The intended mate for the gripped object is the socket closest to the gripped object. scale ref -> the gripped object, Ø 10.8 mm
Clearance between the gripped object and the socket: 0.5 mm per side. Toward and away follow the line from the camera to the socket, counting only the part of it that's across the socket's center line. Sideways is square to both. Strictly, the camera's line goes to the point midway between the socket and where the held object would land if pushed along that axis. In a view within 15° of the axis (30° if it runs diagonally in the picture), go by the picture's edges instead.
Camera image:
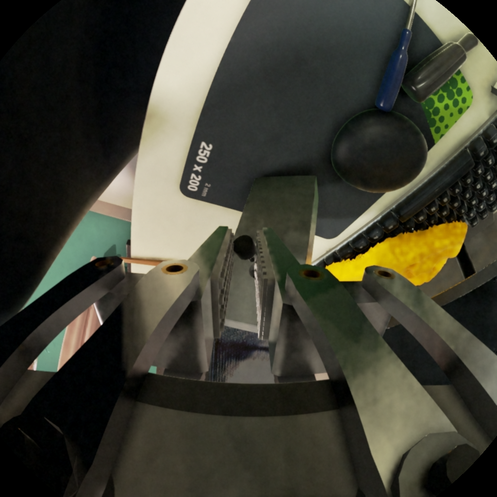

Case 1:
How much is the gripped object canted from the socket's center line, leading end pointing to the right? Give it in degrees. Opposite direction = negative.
1

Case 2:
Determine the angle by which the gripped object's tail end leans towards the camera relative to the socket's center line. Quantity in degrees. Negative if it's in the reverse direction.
-1

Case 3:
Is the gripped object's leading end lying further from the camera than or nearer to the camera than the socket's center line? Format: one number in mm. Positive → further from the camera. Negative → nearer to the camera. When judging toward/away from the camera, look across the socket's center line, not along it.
-4.8

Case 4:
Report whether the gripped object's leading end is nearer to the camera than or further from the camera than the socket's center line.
Nearer

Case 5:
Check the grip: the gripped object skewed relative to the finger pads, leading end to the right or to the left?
Right

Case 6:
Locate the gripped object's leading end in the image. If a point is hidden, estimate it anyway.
(252, 259)

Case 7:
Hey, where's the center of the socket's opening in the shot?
(257, 270)

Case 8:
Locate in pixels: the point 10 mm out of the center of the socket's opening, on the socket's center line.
(253, 262)

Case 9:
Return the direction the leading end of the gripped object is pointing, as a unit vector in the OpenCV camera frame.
[0.32, 0.54, 0.78]

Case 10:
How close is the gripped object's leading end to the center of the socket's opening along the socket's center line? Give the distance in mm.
19.8 mm

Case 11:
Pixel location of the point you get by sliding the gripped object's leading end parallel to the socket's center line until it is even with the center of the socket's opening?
(261, 275)
